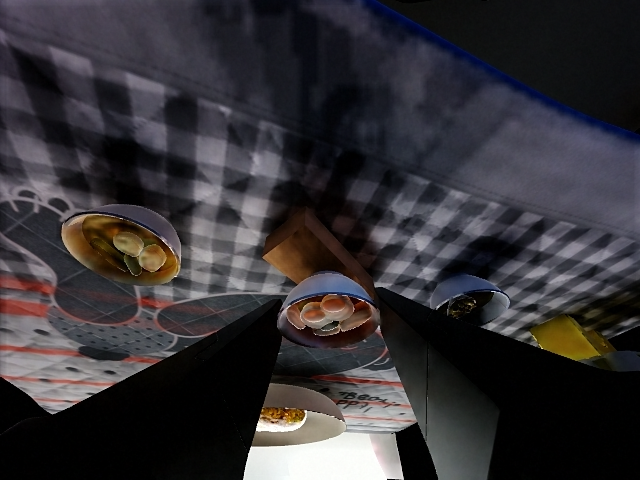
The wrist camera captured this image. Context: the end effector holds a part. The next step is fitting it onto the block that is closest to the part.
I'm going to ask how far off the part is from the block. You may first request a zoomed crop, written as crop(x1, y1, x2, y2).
crop(240, 160, 440, 360)
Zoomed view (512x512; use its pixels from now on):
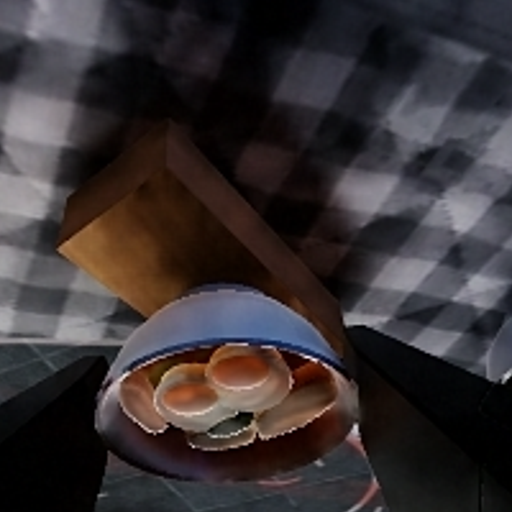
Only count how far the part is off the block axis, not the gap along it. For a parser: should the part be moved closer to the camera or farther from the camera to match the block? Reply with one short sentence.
It should be moved farther from the camera.
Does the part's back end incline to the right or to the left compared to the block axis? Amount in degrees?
Right, 1°
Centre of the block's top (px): x=219, y=306
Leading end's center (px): x=220, y=322
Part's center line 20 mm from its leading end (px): x=226, y=421
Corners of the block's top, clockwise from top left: x=44, y=244, x=167, y=166, x=361, y=357, x=254, y=401
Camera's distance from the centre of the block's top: 12.3 cm
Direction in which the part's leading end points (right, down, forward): [-0.03, -0.66, 0.75]
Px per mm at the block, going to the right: 5.1
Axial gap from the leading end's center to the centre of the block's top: 6 mm
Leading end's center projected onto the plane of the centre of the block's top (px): x=219, y=297
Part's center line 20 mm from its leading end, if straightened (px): x=225, y=421
